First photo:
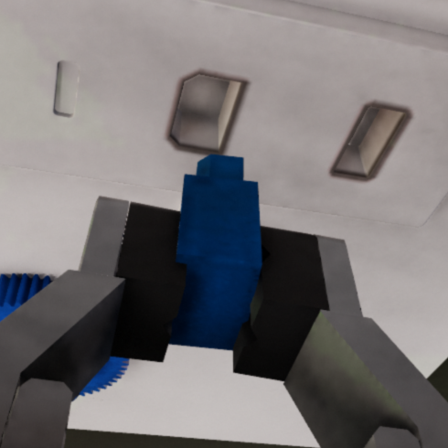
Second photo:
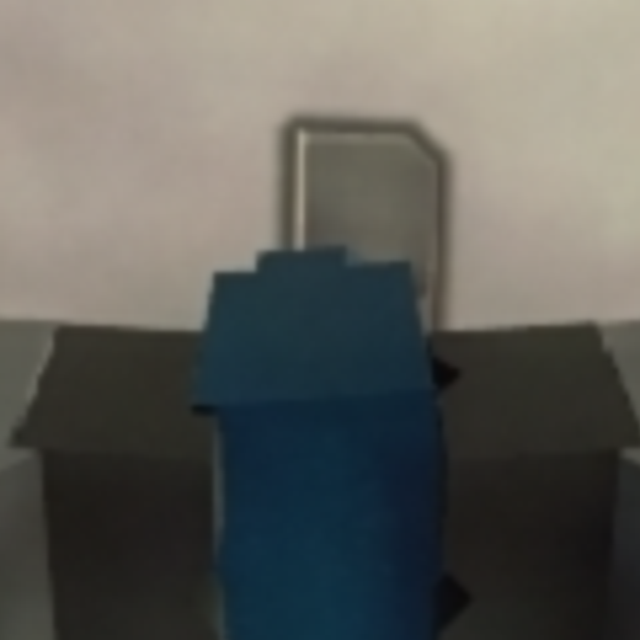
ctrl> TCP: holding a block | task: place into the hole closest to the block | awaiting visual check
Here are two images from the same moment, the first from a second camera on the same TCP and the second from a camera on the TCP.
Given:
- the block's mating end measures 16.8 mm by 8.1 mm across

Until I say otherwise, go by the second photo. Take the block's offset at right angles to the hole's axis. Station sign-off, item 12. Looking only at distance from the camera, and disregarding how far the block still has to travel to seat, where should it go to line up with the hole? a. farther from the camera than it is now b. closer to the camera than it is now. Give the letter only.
b
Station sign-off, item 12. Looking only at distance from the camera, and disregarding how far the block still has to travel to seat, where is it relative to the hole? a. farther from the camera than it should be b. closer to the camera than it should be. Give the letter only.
a
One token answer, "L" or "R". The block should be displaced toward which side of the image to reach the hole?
R
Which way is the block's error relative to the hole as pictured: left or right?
Left
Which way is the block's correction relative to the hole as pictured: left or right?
Right
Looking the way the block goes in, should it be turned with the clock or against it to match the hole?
With it
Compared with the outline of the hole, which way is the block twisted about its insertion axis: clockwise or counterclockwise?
It's twisted counterclockwise.
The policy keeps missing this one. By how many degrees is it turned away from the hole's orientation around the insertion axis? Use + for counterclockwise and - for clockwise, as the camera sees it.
6°
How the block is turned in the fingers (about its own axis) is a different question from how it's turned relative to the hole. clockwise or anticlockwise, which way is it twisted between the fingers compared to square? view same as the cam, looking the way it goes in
anticlockwise
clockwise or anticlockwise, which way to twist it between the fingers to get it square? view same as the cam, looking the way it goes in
clockwise
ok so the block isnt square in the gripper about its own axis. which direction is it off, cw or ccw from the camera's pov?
ccw
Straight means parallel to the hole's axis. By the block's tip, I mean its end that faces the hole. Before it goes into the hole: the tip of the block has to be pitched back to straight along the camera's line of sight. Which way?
Away from the lens
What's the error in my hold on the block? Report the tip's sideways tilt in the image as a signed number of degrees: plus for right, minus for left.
-4°
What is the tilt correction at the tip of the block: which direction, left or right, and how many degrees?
Right, 4°
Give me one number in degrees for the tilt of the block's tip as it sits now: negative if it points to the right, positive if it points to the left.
+4°
